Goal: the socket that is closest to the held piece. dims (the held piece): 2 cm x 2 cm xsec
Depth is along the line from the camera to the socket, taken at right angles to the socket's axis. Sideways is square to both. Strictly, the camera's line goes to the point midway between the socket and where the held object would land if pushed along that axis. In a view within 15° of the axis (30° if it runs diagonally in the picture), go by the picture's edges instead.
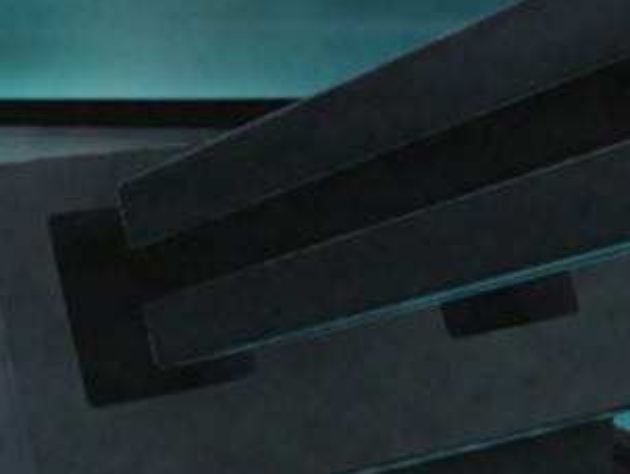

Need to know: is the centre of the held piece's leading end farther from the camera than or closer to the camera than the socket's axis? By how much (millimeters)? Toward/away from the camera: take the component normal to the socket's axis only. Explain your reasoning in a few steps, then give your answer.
Leading end at (214, 261), socket at (154, 297)
Gap along the axis ≈ 15.1 mm
Pushed straight in, it lands at (153, 295)
Its miss has a component of 0.2 px closer to the camera
Scale that way ≈ 7.64 px/mm
Offset = 0.2 / 7.64 = 0.0 mm
So: 0.0 mm

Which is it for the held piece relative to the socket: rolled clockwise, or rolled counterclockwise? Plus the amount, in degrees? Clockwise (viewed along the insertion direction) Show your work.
Across its leading end, its midline runs from (194, 171) to (235, 353)
Matched to the socket, that would run from (196, 171) to (233, 353)
So it's rolled about 2° counterclockwise
So: Counterclockwise, 2 degrees

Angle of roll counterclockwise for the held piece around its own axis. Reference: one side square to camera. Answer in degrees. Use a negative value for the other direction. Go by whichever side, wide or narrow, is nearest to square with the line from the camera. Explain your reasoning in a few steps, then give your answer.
Across its leading end, its midline runs from (194, 171) to (235, 353)
Square to the camera, that would run from (184, 173) to (245, 350)
So it's rolled about 8° clockwise
So: -8

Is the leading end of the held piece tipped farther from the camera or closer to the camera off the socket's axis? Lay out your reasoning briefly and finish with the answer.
If it were straight, the held piece would be seen about 32° from end-on
It's seen about 35° from end-on
Its back end leans 35 - 32 = 3° farther from the camera, so its leading end points closer to the camera
So: Closer

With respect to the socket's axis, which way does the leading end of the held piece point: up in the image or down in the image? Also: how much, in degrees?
Up, 5 degrees

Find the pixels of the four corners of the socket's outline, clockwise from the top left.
(45, 215), (215, 193), (260, 375), (89, 408)

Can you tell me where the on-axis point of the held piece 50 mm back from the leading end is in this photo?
(534, 149)

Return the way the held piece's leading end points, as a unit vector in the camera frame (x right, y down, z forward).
[-0.56, 0.22, 0.80]

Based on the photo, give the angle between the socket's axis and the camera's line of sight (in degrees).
29 degrees
